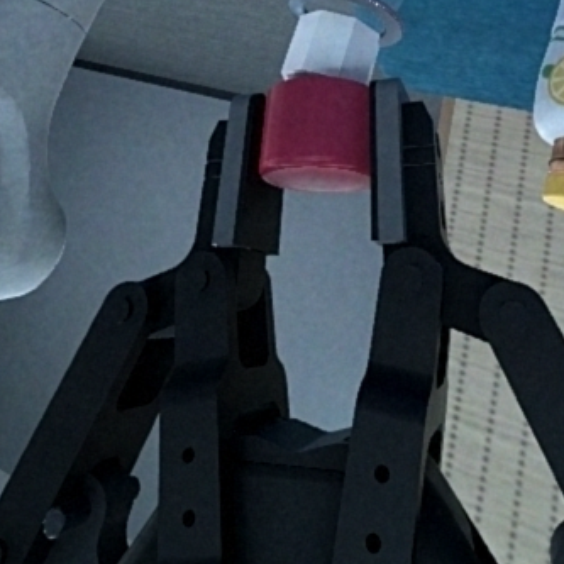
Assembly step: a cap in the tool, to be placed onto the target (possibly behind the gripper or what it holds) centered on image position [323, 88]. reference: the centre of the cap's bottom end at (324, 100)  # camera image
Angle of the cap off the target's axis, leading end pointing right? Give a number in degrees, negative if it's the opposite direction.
-13

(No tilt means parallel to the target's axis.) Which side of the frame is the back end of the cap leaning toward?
Right
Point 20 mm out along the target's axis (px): (301, 158)

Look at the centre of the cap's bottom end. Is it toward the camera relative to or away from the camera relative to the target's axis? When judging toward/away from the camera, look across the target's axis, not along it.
Toward

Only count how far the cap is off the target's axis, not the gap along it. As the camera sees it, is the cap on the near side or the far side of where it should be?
the near side
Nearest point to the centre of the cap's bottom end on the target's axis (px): (317, 105)

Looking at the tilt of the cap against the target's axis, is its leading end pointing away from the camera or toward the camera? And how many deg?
Away, 8 degrees
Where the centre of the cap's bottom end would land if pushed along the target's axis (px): (330, 82)
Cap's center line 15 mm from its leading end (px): (321, 157)
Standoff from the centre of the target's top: 5.1 mm
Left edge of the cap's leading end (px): (266, 95)
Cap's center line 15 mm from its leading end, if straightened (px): (307, 156)
